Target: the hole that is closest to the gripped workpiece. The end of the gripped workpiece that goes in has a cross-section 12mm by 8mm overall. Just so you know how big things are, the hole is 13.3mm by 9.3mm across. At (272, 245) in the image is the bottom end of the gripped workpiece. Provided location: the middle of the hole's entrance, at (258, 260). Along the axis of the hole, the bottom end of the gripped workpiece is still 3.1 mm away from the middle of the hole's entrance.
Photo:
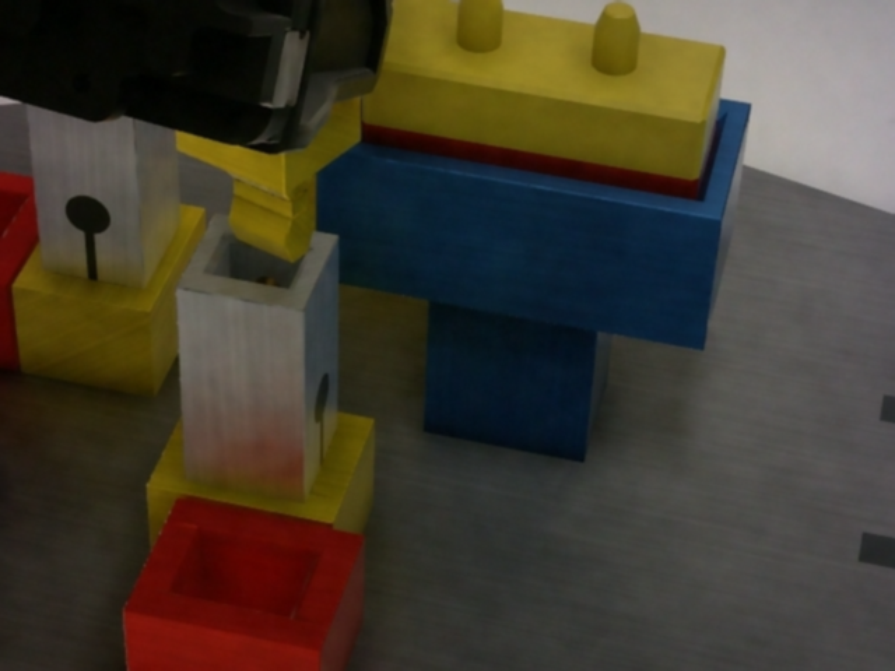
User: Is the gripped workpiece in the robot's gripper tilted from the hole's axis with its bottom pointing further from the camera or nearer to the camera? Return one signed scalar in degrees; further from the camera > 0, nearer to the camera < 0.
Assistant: -3
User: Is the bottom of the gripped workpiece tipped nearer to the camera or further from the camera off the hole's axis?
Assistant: nearer
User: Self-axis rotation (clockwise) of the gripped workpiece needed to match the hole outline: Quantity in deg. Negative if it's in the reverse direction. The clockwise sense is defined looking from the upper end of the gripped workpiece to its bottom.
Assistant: -21
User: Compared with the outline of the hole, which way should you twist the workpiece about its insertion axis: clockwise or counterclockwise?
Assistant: Twist it counterclockwise.
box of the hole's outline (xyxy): [206, 234, 309, 287]
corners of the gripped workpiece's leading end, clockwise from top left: (233, 240), (254, 226), (311, 250), (290, 266)
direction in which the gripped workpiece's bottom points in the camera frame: [-0.02, 0.80, 0.60]
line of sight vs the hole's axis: 51 deg
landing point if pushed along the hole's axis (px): (272, 260)
